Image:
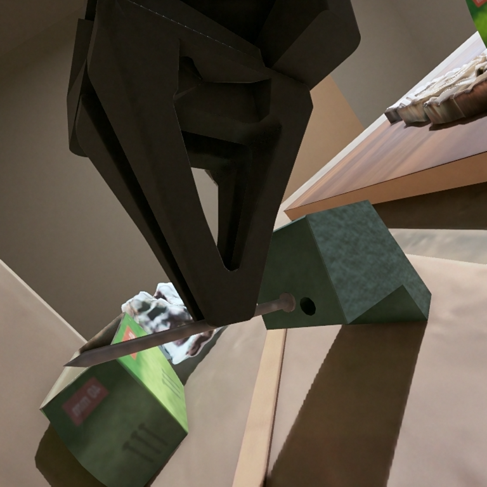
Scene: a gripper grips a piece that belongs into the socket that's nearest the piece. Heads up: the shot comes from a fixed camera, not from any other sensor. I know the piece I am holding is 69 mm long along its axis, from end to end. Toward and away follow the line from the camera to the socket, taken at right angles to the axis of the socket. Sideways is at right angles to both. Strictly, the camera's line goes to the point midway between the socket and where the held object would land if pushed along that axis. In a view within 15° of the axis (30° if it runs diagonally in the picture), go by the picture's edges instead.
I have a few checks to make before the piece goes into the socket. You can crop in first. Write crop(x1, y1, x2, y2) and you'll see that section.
crop(220, 240, 320, 340)
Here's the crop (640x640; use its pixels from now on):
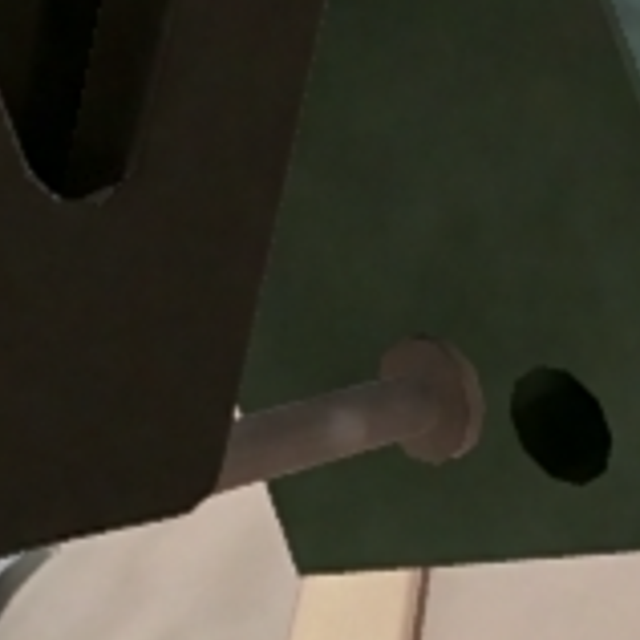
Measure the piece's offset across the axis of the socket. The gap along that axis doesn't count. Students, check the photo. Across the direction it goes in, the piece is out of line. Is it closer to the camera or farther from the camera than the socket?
Closer
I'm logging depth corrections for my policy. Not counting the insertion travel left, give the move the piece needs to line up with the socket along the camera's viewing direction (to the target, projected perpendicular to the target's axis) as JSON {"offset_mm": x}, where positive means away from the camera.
{"offset_mm": 4.2}
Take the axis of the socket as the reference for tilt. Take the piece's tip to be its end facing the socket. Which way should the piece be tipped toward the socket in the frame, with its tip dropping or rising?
rising
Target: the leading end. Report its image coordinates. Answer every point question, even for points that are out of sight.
[436, 396]
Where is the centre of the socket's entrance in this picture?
[559, 425]
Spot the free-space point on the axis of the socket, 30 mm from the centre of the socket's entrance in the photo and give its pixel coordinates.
[194, 631]
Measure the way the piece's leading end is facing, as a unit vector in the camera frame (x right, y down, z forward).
[0.78, -0.07, 0.62]
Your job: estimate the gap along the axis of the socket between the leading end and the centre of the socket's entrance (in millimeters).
11.5
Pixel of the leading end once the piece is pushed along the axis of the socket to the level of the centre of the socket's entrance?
[563, 331]
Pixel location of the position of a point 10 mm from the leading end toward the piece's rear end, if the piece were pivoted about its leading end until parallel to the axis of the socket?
[311, 460]
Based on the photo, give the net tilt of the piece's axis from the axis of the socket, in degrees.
8
